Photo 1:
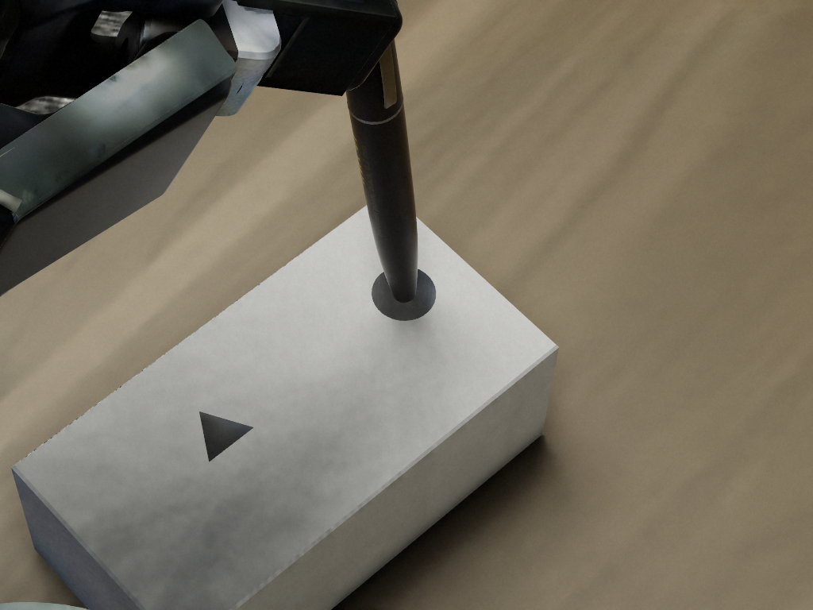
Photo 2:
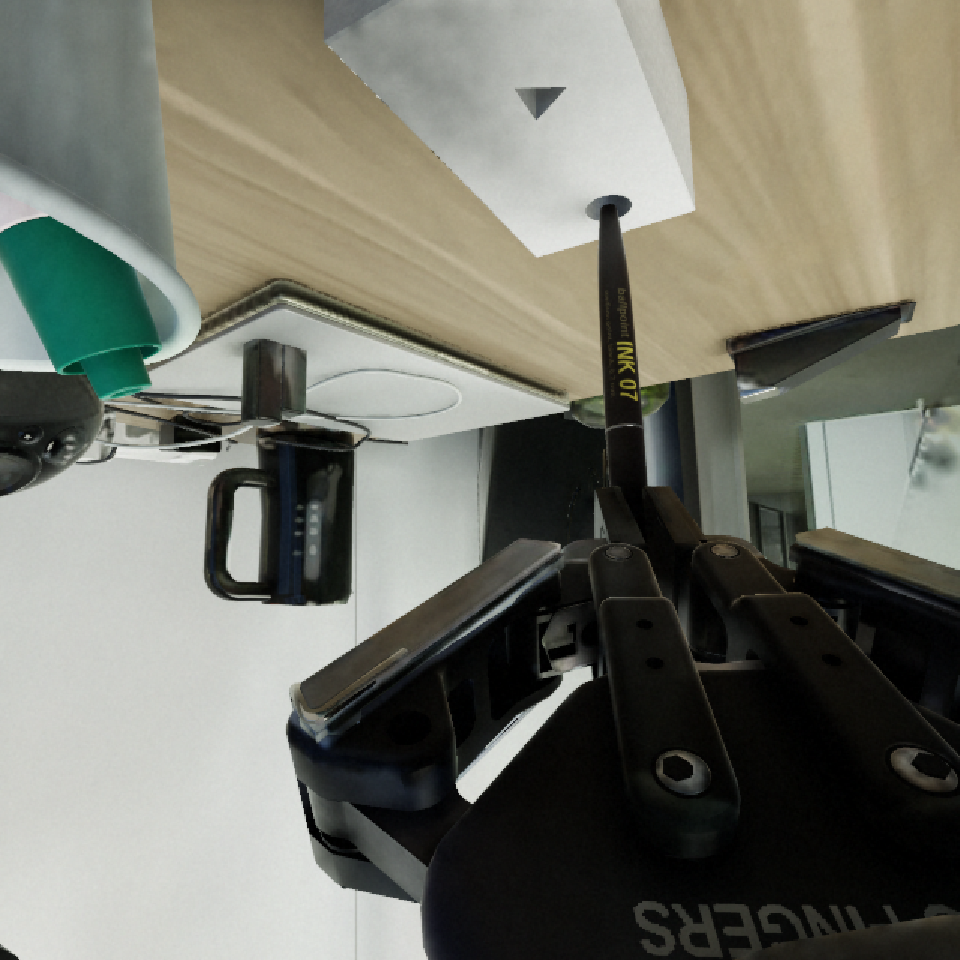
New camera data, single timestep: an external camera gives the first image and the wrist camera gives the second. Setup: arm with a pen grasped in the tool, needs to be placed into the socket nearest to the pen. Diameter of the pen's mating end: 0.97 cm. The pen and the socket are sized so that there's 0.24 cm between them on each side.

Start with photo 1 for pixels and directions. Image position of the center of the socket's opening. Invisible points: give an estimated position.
(403, 293)
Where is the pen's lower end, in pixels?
(404, 292)
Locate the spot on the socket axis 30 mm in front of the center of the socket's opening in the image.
(408, 217)
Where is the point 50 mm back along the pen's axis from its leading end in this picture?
(385, 168)
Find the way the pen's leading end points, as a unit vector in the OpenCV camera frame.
[0.07, 0.49, 0.87]
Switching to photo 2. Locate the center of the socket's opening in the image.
(608, 208)
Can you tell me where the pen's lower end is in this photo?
(608, 209)
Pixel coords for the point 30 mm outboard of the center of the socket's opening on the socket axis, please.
(612, 298)
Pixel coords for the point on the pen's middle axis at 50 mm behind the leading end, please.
(618, 354)
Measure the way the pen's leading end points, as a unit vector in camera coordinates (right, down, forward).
[-0.01, -0.97, 0.24]
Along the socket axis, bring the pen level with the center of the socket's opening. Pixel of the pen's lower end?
(608, 208)
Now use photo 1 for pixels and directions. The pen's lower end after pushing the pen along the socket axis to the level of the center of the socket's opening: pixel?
(404, 293)
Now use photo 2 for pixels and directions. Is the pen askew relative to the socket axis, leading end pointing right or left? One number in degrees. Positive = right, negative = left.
-1
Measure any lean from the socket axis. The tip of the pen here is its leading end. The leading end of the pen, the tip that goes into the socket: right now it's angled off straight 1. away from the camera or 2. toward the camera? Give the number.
1
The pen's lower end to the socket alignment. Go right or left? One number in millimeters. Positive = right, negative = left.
0.1
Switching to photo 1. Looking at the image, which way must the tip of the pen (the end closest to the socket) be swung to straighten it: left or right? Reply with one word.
left
